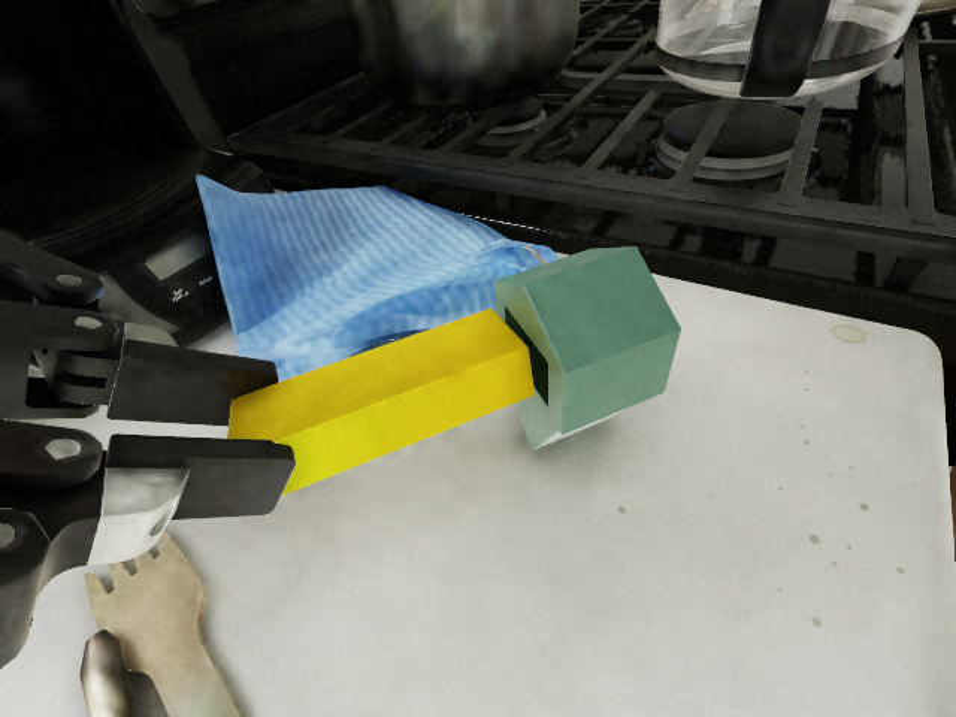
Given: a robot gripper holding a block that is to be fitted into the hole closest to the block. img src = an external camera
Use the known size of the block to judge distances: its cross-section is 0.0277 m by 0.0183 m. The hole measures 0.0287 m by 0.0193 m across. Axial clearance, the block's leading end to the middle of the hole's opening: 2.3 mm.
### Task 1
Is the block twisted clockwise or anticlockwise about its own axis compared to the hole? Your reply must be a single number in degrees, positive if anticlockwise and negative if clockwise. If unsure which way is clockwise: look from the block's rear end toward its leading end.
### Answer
11
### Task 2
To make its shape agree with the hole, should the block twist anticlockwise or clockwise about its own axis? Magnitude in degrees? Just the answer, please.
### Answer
Clockwise, 11°
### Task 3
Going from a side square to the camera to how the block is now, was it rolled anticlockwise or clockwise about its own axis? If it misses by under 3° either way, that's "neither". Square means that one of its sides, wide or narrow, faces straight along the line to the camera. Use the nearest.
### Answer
Clockwise
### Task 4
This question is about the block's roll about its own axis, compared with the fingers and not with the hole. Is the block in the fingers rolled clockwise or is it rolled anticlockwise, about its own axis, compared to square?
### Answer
Anticlockwise
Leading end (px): x=512, y=349
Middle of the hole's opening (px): x=525, y=354
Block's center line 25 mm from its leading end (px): x=438, y=377
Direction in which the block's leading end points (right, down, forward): [0.92, -0.34, 0.20]
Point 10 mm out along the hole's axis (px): x=496, y=366
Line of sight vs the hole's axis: 73°
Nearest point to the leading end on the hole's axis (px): x=519, y=357
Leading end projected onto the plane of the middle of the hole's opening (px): x=519, y=347
